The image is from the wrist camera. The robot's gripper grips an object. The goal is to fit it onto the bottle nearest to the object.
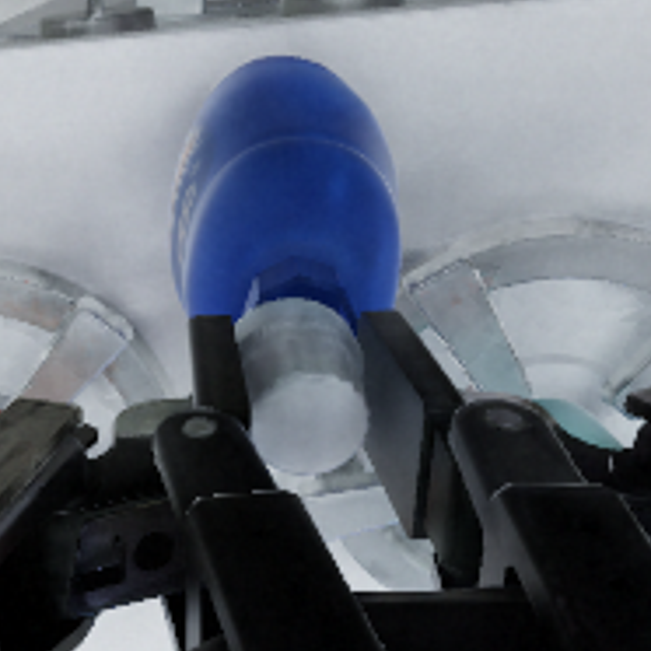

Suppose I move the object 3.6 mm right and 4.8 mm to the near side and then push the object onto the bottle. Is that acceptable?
No. Tilt the object's back end 4° left and 3° to the near side, pivoting on its leading end. Then make that move, and push it straight on.
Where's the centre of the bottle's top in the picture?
[301, 327]
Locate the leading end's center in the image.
[287, 361]
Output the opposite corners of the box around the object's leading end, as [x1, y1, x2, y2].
[217, 297, 357, 422]
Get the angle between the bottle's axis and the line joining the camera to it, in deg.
22°
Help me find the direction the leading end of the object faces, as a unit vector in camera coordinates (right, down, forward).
[0.03, -0.44, 0.90]
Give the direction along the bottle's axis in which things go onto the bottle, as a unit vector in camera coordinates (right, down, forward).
[0.11, -0.41, 0.91]
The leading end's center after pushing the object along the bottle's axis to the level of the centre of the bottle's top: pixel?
[285, 355]
